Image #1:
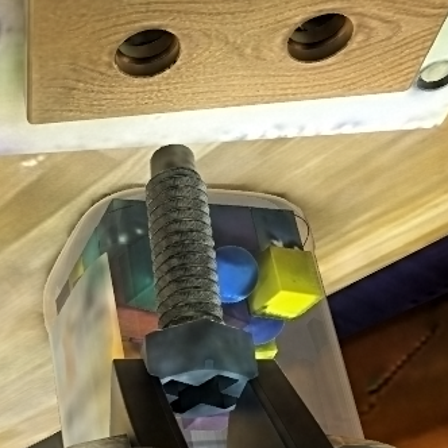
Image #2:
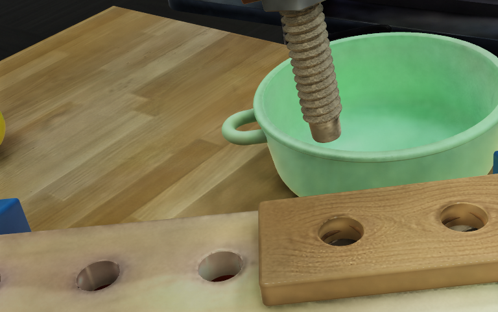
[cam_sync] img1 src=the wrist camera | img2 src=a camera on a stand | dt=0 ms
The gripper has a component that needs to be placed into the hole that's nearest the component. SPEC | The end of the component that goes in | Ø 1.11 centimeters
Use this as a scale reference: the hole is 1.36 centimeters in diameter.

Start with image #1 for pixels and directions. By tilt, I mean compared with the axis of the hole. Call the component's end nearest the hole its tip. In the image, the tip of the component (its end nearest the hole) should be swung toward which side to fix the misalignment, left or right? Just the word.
left
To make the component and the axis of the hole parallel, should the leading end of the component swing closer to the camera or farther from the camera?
Closer
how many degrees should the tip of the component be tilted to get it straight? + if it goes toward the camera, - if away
+3°
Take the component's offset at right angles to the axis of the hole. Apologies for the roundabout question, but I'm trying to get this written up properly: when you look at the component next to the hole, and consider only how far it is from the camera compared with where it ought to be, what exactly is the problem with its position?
It's too close to the camera
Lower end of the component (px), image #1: (171, 156)
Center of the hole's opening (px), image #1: (148, 54)
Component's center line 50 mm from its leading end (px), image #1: (197, 390)
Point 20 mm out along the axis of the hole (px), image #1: (163, 130)
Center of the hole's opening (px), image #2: (340, 230)
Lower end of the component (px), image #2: (327, 136)
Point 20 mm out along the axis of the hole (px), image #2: (335, 176)
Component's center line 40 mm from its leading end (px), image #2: (299, 4)
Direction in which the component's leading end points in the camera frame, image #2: [0.23, 0.84, 0.49]
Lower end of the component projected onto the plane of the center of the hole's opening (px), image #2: (336, 220)
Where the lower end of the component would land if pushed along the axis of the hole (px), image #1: (146, 36)
